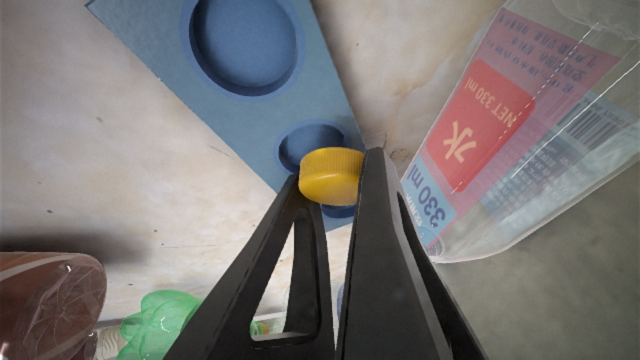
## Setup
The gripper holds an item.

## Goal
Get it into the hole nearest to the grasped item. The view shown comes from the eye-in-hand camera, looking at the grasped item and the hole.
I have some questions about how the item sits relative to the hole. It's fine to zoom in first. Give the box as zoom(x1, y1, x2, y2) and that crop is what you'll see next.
zoom(220, 30, 430, 240)
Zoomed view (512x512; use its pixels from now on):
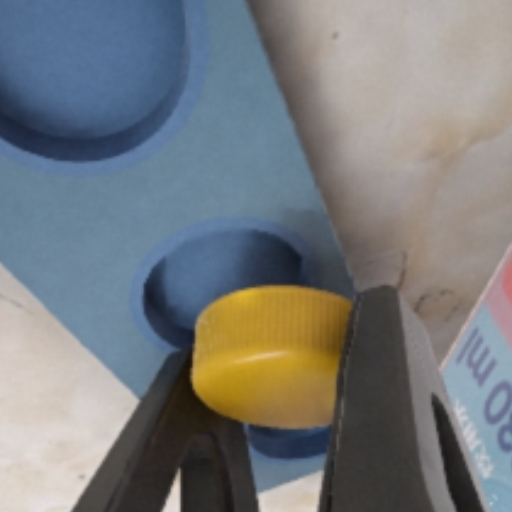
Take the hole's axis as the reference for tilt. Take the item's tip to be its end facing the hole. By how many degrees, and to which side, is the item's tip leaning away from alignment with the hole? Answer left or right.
17 degrees, right
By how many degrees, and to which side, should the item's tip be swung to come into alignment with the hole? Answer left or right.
17 degrees, left
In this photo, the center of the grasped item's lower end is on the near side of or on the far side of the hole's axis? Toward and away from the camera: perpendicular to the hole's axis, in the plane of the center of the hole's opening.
near side
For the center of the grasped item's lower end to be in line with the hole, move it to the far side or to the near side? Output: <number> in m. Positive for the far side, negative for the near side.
+0.0032
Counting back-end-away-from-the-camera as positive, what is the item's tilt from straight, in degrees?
12 degrees
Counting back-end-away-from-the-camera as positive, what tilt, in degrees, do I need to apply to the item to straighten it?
-12 degrees
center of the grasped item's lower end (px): [286, 336]
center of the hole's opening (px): [227, 298]
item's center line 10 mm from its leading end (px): [283, 391]
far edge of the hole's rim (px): [244, 351]
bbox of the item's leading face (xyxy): [196, 285, 378, 375]
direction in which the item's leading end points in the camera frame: [0.08, -0.89, 0.44]
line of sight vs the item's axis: 61°
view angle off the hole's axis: 43°
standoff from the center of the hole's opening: 0.0158 m
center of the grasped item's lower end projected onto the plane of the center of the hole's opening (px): [267, 274]
